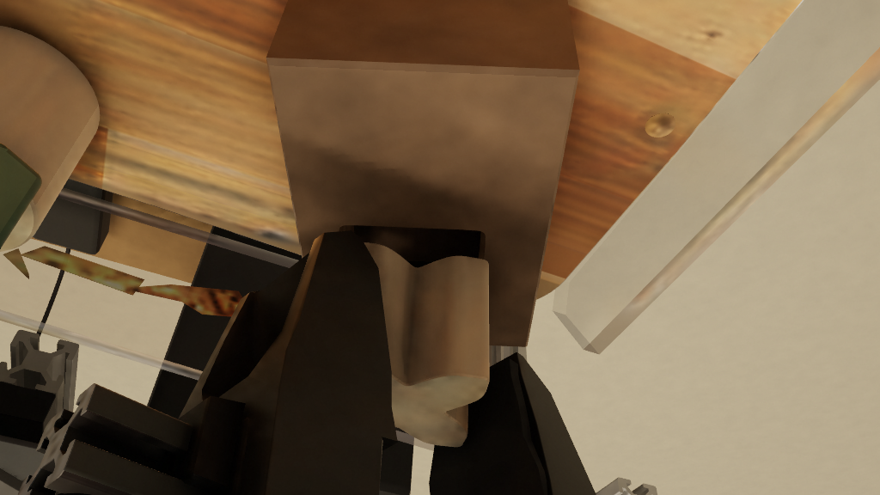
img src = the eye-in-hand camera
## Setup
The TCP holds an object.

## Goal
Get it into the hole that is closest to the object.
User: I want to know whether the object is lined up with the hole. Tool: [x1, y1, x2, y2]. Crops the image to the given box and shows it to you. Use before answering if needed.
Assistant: [230, 120, 510, 400]
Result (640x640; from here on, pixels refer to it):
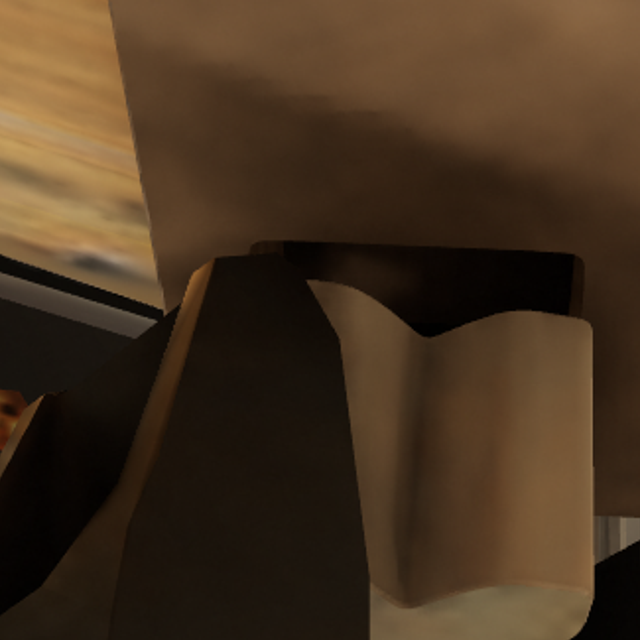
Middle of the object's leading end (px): (414, 390)
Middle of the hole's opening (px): (417, 353)
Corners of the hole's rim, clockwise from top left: (245, 238), (587, 253), (567, 454), (269, 441)
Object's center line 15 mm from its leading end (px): (400, 546)
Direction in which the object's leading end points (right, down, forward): [0.04, -0.74, 0.67]
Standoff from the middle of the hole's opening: 2 mm
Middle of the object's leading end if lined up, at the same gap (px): (415, 373)
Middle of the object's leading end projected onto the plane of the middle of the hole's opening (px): (416, 370)
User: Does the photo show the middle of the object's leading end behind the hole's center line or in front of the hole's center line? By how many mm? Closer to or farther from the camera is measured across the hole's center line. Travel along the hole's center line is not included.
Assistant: Behind, 2 mm
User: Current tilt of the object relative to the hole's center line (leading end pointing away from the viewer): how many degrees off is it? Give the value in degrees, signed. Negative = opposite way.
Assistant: -1
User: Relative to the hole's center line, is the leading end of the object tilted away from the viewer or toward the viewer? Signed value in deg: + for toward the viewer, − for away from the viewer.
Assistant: +1
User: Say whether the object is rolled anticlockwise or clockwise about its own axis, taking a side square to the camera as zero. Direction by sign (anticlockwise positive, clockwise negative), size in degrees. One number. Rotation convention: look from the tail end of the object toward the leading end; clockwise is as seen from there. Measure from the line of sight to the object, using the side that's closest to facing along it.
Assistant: -5
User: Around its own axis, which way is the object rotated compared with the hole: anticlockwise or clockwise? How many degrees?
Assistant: Clockwise, 8°
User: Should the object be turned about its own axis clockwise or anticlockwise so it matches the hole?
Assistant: Anticlockwise
